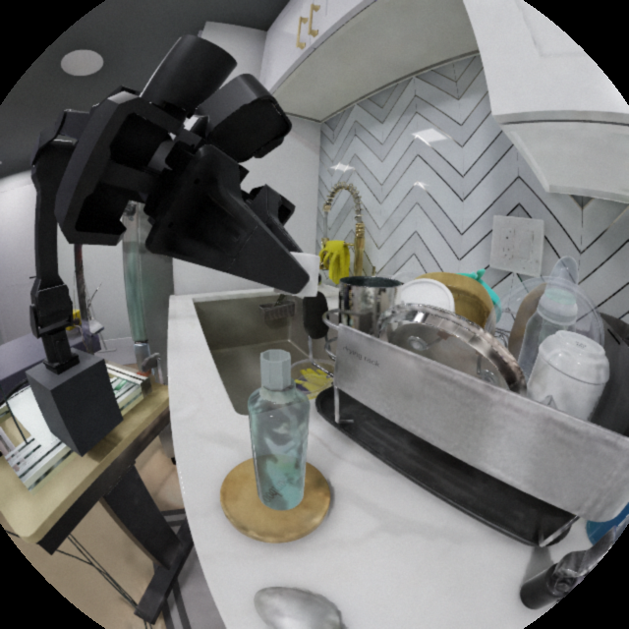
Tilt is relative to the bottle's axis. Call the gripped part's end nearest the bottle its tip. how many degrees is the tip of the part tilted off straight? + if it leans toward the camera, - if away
+7.6°
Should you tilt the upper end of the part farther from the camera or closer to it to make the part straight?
closer
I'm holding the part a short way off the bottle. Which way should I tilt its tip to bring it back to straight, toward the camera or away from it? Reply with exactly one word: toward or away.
away
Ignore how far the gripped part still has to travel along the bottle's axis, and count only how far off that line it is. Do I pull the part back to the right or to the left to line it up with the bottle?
left
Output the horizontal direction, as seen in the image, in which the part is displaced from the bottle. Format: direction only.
right
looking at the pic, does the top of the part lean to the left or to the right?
right
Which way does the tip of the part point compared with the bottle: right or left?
Left
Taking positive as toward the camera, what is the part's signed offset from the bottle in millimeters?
-3.0 mm
